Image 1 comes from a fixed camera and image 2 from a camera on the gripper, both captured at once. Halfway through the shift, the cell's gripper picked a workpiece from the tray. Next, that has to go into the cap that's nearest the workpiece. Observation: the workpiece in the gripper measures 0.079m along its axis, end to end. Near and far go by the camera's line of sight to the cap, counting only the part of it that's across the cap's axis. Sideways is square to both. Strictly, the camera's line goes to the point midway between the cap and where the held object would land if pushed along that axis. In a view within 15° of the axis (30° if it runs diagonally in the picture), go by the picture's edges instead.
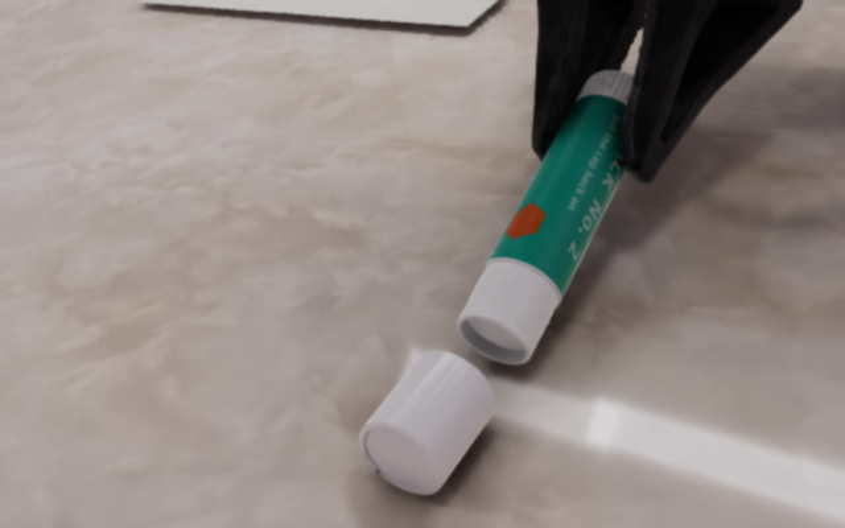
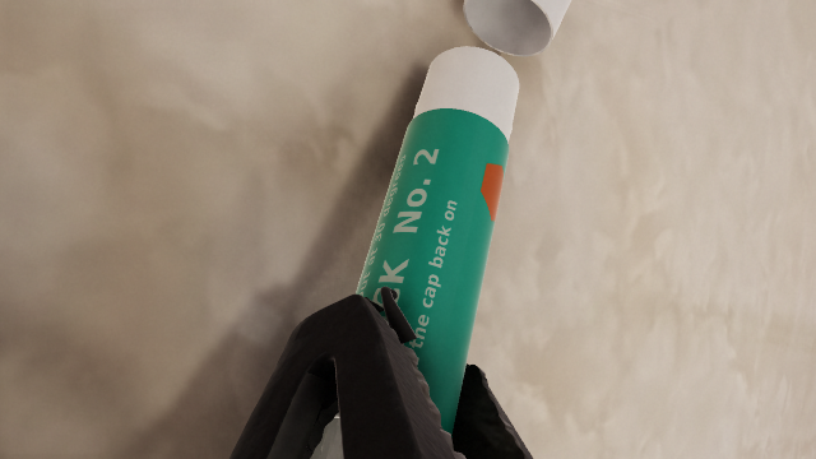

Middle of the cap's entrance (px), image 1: (454, 386)
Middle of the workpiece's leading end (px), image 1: (492, 341)
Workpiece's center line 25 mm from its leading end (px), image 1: (537, 254)
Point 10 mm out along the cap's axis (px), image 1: (477, 356)
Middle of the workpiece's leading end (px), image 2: (473, 80)
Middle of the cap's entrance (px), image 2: (507, 22)
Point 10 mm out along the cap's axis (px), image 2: (487, 60)
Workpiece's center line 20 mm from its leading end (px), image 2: (452, 162)
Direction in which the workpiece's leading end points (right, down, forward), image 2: [0.24, -0.84, 0.49]
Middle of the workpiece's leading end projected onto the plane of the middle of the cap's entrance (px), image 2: (505, 20)
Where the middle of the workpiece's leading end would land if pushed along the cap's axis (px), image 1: (457, 388)
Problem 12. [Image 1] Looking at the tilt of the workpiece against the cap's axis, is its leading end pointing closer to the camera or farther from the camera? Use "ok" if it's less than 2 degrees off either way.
Farther
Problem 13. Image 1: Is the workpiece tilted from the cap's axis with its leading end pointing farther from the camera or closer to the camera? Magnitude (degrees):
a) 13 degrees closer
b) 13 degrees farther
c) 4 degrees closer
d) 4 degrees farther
b
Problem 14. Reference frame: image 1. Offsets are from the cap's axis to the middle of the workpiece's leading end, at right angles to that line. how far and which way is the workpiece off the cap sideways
0.6 mm right
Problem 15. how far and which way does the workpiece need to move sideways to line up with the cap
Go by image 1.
0.6 mm left
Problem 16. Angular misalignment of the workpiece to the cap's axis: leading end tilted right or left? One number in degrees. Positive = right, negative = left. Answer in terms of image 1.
8
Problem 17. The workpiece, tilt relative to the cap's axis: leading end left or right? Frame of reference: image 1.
Right
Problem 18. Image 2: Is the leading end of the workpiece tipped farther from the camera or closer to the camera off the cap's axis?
Farther
